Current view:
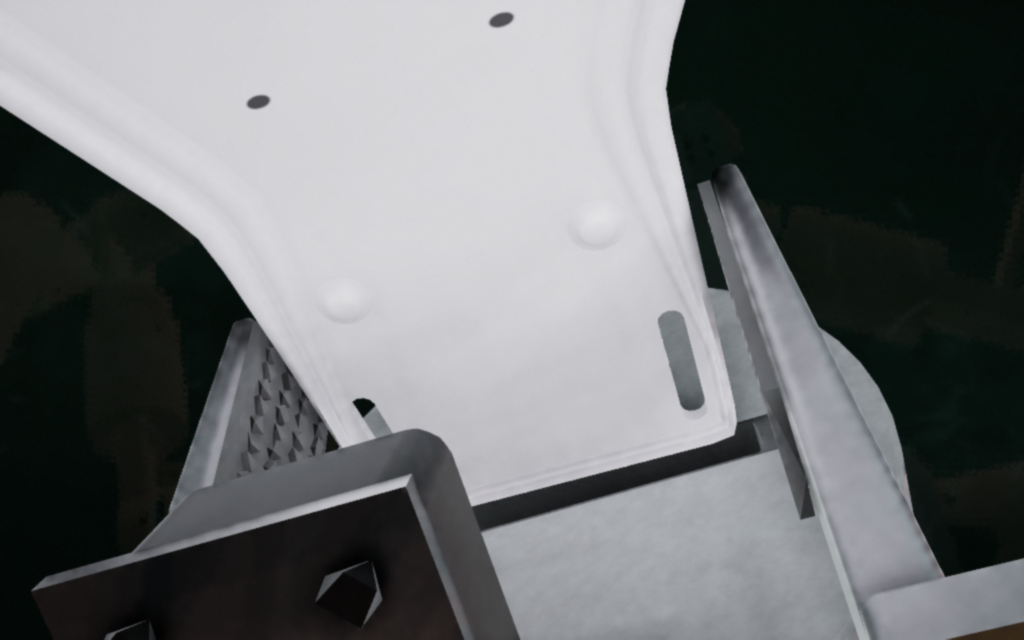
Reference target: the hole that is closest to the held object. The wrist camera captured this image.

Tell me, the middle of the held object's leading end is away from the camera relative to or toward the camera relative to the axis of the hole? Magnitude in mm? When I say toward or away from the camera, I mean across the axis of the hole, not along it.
2.3 mm away
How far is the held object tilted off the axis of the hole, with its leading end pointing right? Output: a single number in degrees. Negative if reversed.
0
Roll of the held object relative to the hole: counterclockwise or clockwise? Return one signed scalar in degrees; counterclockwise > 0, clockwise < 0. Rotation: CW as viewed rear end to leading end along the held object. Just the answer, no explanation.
-1
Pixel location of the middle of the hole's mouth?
(571, 488)
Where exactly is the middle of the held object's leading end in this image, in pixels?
(561, 472)
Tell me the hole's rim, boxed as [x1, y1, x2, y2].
[393, 419, 765, 555]
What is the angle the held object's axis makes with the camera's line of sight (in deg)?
46
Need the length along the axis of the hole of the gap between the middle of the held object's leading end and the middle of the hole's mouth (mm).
2.5
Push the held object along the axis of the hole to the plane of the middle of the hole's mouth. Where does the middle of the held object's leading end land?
(565, 481)
